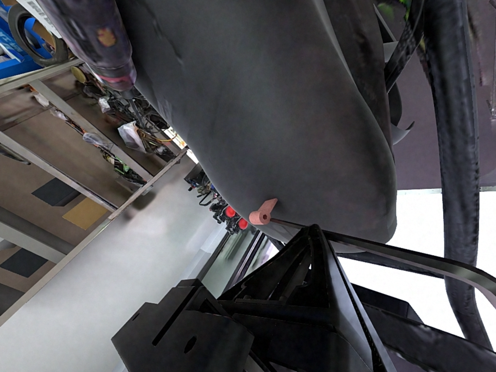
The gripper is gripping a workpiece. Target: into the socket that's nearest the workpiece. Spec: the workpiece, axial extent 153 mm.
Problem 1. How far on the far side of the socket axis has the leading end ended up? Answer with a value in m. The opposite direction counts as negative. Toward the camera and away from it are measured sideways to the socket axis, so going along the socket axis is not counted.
0.0081

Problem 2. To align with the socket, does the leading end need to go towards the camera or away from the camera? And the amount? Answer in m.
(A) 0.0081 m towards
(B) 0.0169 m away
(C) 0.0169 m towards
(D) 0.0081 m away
A

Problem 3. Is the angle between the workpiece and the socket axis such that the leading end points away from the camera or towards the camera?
Away

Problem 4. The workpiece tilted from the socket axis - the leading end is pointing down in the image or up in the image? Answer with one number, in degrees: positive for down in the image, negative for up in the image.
-7.0

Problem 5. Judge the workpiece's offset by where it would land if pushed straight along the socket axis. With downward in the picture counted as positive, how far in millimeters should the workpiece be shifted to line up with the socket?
-4.1 mm

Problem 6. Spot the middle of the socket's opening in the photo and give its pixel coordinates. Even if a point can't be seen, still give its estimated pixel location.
(265, 217)

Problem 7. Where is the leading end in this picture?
(271, 220)

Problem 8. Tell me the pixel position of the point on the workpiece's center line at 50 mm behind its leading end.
(294, 226)

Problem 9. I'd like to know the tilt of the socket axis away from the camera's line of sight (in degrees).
35.0°

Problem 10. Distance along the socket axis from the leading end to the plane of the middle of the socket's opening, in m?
0.0017 m

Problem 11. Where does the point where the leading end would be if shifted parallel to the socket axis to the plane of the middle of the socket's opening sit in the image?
(270, 220)

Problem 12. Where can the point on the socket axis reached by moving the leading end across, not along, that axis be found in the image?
(265, 217)
